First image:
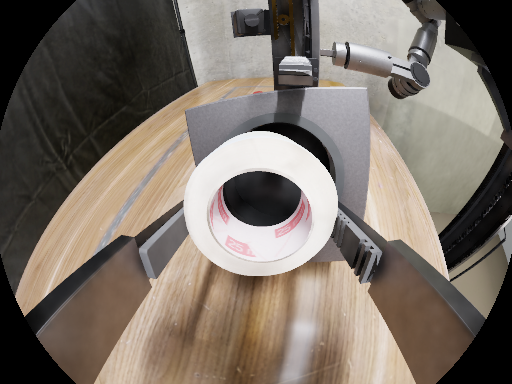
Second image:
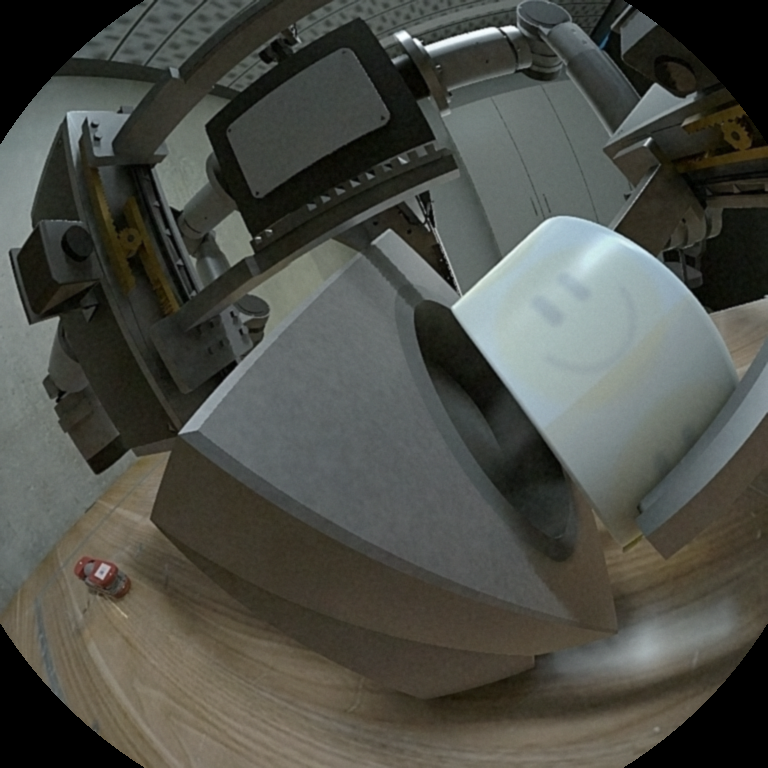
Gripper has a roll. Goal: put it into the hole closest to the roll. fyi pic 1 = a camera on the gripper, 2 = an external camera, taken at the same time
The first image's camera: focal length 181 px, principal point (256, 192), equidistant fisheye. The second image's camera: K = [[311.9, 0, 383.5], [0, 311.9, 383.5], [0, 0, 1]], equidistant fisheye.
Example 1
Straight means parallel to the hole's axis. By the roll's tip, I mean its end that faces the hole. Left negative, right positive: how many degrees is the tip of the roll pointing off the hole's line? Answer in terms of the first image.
-9°
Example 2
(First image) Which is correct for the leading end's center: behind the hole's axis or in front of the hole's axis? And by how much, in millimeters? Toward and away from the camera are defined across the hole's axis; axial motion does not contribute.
Behind, 7 mm
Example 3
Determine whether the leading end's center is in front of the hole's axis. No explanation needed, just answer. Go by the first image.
No
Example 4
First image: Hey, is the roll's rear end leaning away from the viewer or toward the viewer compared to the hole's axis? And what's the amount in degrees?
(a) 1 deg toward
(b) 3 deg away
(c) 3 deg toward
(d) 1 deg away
c
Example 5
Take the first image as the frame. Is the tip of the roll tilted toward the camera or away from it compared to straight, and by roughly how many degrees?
Away from the camera, 3°
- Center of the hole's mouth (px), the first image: (277, 182)
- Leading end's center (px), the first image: (259, 192)
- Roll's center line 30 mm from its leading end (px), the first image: (258, 222)
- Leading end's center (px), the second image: (545, 425)
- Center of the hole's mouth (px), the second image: (507, 407)
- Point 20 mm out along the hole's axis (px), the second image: (573, 362)
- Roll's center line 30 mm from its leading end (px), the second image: (640, 341)
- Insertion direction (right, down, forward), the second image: [-0.67, 0.55, 0.51]
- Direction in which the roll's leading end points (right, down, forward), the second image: [-0.69, 0.63, 0.36]
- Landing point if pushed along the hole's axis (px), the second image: (519, 440)
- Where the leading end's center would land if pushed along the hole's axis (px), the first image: (261, 188)
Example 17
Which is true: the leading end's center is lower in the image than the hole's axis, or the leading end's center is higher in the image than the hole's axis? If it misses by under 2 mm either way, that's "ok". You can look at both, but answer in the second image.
Lower
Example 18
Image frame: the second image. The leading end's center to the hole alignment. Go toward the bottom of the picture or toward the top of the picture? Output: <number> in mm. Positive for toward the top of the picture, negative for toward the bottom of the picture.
8
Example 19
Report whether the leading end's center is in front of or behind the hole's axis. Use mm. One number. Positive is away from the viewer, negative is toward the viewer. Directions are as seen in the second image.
-5
